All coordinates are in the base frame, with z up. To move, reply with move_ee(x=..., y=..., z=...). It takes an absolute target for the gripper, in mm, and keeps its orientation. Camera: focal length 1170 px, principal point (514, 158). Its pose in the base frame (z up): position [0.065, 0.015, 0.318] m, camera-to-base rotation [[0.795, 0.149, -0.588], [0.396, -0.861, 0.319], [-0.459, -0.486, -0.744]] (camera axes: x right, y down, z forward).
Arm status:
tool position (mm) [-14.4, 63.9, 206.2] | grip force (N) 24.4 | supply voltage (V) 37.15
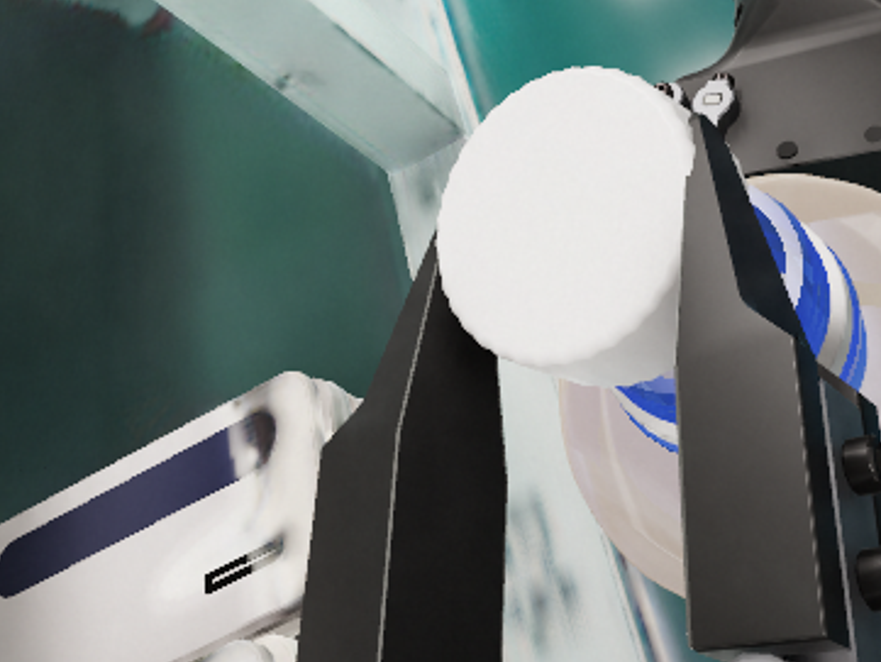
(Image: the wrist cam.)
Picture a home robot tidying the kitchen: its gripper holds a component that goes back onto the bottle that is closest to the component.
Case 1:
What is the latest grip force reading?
24.4 N
